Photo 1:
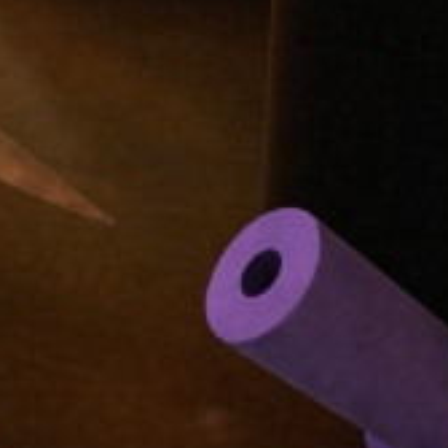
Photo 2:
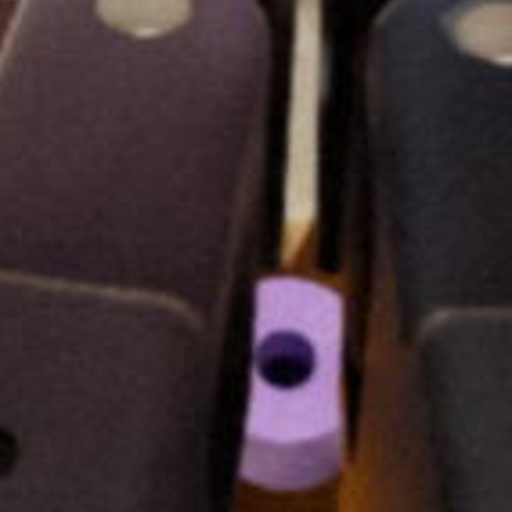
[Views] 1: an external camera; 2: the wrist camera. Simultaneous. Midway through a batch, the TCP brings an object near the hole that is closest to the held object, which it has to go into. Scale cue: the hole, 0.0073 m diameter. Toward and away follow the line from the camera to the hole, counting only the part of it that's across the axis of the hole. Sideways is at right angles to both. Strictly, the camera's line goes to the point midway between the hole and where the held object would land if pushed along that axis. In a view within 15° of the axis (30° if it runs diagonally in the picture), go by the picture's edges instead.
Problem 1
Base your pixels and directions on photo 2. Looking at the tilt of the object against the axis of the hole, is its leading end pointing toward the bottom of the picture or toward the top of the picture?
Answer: down
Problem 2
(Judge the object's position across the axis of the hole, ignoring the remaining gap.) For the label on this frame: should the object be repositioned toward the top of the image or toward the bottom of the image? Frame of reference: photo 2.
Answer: Bottom
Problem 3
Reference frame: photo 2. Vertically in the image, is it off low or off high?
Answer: High
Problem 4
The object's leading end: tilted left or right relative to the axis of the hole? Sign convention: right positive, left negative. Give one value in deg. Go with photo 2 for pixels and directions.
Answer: -1
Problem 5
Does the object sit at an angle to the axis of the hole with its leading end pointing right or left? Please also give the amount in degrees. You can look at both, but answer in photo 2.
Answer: left, 1°
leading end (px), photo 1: (114, 226)
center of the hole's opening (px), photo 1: (260, 272)
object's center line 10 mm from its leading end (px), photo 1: (46, 185)
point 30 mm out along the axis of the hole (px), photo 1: (87, 147)
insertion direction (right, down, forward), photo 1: [0.62, 0.47, 0.62]
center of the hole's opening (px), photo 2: (285, 359)
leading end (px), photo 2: (287, 262)
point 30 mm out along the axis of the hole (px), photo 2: (284, 298)
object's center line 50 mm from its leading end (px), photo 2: (303, 73)
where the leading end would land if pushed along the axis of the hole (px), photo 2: (287, 304)
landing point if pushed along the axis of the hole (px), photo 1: (223, 299)
